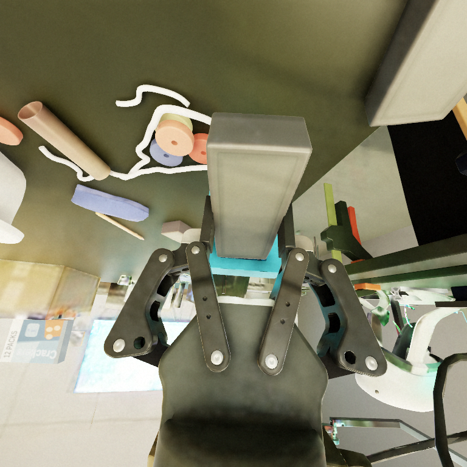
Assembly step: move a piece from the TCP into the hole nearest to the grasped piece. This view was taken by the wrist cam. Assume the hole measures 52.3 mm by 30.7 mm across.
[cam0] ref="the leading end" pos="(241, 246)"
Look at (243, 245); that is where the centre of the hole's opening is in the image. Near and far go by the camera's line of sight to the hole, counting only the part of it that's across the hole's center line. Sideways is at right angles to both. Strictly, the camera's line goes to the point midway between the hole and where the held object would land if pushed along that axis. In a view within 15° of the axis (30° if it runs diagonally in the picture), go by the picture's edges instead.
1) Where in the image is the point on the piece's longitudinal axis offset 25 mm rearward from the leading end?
(243, 233)

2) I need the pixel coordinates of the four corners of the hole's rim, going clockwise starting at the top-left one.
(220, 230), (266, 234), (266, 261), (217, 257)

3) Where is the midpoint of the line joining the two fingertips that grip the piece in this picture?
(247, 202)

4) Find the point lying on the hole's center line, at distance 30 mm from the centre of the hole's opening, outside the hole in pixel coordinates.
(247, 236)

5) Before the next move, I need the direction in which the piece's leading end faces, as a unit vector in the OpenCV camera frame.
[-0.03, 0.52, 0.85]

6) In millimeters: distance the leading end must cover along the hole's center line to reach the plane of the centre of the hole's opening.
Hard to tell at this size: roughly 0 to 12 mm. A closer look would settle it.

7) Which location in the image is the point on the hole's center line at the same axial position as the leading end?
(243, 243)

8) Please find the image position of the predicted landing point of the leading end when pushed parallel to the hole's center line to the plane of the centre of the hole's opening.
(241, 247)

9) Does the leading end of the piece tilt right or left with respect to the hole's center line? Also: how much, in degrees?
7.7° right

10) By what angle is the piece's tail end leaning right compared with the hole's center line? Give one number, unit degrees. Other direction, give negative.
-7.7

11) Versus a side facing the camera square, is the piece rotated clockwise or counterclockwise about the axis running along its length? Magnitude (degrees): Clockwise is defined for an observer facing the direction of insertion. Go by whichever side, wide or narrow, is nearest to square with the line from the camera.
5.9° counterclockwise

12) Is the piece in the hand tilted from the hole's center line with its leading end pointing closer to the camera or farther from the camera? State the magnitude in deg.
8.1° closer

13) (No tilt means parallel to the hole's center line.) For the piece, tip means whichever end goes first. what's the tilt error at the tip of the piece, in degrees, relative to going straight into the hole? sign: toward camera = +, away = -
+8.1°

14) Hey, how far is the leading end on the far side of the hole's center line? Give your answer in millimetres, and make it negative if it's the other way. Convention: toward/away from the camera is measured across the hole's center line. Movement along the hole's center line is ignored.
-3.5

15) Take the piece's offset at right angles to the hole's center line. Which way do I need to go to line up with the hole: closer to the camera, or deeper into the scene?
Deeper into the scene.
